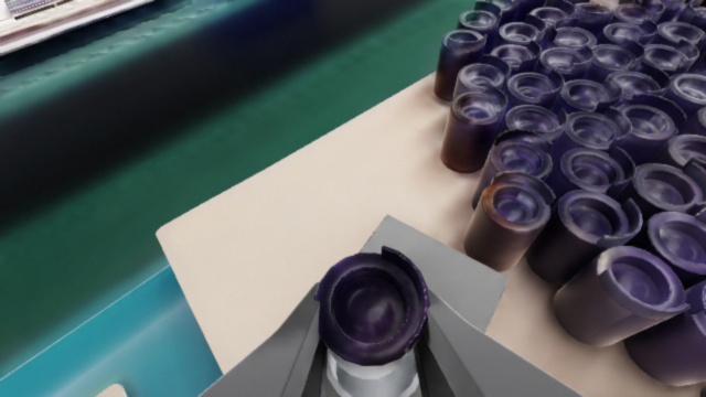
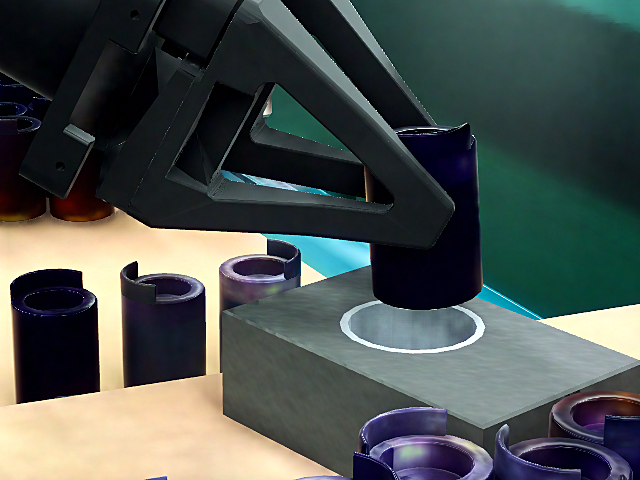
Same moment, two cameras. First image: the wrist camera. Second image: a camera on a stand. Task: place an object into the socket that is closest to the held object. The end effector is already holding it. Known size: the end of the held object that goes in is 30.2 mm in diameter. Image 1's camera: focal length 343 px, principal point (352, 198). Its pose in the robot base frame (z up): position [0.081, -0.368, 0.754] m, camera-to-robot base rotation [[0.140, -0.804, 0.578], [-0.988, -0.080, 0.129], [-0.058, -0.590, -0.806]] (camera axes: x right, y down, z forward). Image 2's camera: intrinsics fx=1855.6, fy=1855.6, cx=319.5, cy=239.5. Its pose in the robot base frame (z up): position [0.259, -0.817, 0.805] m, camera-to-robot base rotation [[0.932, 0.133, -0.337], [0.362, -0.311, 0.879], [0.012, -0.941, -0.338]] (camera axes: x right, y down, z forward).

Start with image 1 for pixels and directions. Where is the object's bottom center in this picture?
(368, 333)
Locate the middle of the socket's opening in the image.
(373, 350)
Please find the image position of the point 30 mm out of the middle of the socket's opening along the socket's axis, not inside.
(373, 328)
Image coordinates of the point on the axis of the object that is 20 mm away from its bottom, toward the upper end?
(368, 322)
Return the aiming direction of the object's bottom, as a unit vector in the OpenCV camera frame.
[0.03, 0.52, 0.85]
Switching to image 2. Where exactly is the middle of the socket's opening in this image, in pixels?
(412, 324)
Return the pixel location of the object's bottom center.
(427, 290)
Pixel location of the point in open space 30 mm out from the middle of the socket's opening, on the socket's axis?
(415, 222)
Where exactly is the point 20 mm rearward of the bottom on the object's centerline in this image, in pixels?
(423, 222)
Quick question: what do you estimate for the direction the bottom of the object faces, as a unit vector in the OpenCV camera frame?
[0.07, 0.94, 0.35]
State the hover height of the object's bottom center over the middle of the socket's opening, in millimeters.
9.9 mm
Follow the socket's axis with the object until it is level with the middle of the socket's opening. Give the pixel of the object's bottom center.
(426, 323)
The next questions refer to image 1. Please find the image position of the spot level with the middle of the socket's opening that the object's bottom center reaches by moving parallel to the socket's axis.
(368, 340)
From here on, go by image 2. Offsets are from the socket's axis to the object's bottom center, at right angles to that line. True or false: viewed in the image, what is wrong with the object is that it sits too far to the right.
True
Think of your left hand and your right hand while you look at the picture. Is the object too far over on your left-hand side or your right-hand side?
It's too far over on the right-hand side.
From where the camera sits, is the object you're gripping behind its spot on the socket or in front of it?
Behind
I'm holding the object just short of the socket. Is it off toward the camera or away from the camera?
It's off away from the camera.
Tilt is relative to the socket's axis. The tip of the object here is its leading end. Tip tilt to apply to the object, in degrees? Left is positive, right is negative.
+5°
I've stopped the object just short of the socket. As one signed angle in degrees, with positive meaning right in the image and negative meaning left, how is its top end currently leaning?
-5°
